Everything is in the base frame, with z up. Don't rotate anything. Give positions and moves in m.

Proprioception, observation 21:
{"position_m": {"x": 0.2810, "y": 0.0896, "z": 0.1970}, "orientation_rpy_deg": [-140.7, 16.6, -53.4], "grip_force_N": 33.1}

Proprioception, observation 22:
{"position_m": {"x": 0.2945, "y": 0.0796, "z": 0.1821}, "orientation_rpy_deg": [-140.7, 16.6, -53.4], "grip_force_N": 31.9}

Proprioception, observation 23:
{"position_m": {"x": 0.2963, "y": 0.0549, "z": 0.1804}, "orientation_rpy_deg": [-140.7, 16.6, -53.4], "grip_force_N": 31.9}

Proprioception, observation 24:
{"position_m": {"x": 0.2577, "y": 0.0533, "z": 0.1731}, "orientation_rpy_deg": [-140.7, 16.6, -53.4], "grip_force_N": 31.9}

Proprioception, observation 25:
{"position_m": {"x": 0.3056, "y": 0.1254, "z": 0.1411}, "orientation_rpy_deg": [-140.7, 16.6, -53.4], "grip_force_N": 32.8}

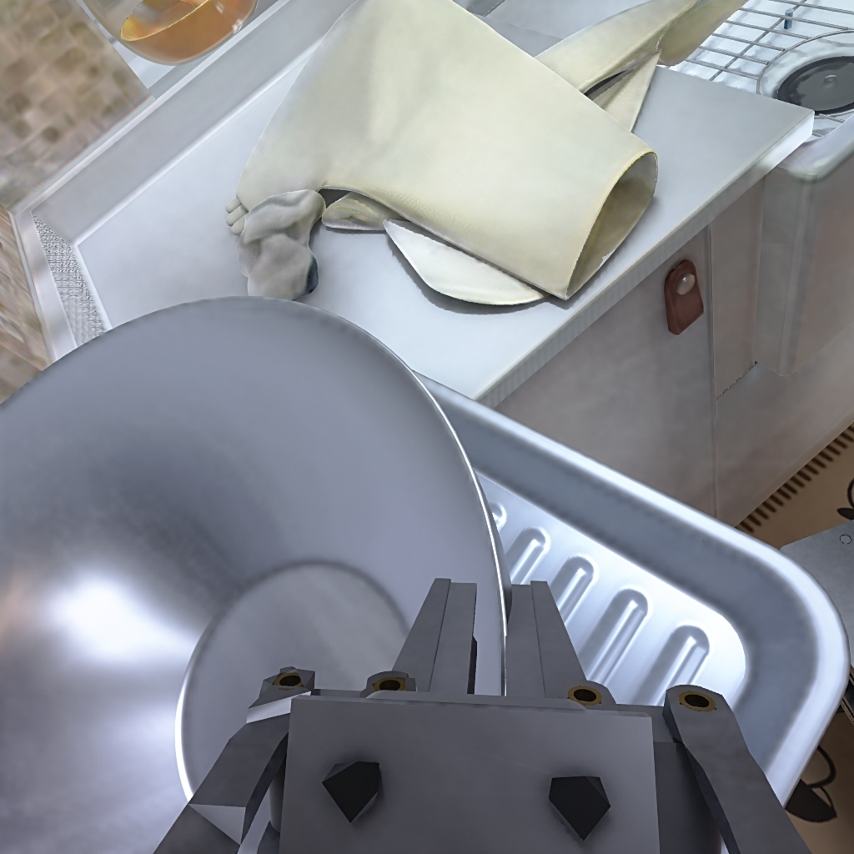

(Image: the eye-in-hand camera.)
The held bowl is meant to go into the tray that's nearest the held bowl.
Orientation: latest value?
[-140.7, 16.6, -53.4]
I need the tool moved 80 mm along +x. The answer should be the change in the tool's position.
{"x": 0.0800, "y": 0.0000, "z": 0.0000}
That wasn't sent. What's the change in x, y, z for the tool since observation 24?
{"x": 0.0479, "y": 0.0721, "z": -0.0320}
